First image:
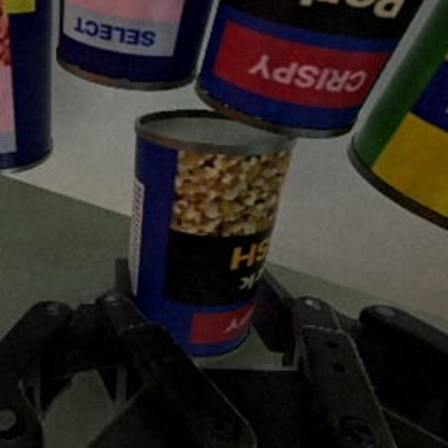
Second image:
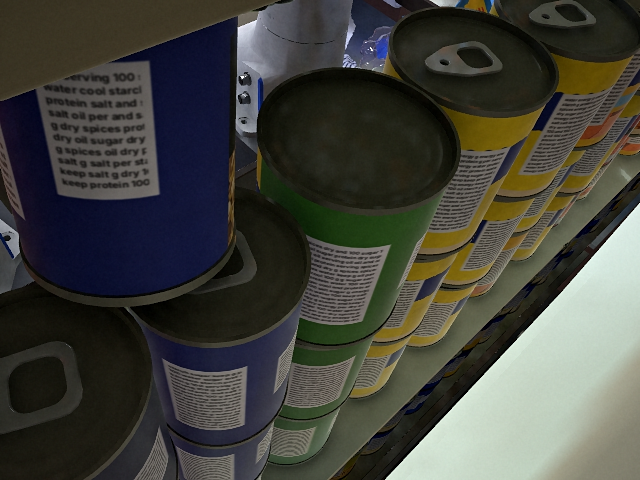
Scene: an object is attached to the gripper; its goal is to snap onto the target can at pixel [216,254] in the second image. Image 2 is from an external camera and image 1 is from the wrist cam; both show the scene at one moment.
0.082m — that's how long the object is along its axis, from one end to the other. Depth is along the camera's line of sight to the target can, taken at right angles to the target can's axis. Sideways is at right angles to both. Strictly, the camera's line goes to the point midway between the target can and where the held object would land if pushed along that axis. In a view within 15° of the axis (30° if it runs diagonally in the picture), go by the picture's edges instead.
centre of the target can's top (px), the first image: [270, 101]
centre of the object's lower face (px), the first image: [213, 124]
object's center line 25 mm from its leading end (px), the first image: [203, 193]
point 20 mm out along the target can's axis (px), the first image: [250, 152]
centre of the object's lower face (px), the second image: [133, 234]
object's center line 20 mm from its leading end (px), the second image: [126, 169]
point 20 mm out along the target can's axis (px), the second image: [215, 207]
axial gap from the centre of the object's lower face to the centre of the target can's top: 0.65 cm
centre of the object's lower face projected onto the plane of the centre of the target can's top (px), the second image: [136, 249]
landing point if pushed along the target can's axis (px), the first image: [219, 105]
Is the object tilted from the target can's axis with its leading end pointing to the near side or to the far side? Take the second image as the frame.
near side
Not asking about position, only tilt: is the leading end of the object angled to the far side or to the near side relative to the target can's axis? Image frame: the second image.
near side
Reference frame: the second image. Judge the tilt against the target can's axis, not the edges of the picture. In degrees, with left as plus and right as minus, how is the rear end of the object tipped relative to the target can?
-2°
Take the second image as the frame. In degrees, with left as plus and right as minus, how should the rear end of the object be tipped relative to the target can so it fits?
+2°
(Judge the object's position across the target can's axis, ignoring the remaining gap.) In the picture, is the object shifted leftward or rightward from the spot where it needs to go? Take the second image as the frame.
It's shifted leftward.
